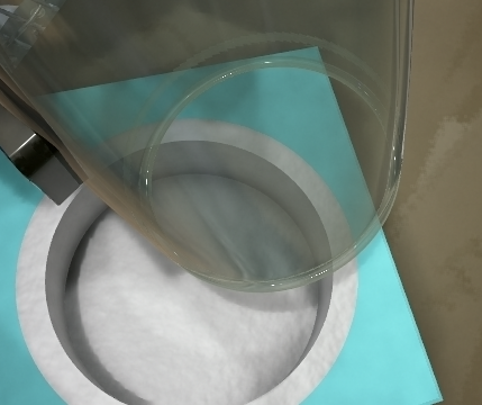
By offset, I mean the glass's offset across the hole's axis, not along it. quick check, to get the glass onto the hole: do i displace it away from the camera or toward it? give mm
toward the camera, 22.9 mm

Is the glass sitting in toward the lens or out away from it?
out

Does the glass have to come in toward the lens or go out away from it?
in

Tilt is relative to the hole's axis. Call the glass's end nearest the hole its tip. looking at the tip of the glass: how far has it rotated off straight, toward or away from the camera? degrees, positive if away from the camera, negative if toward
-3°

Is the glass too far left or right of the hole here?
right

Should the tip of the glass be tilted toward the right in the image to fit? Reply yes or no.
no

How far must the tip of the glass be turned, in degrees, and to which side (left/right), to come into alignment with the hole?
16 degrees, left

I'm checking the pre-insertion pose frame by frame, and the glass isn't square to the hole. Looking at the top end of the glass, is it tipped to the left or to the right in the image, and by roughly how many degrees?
To the left, about 16°
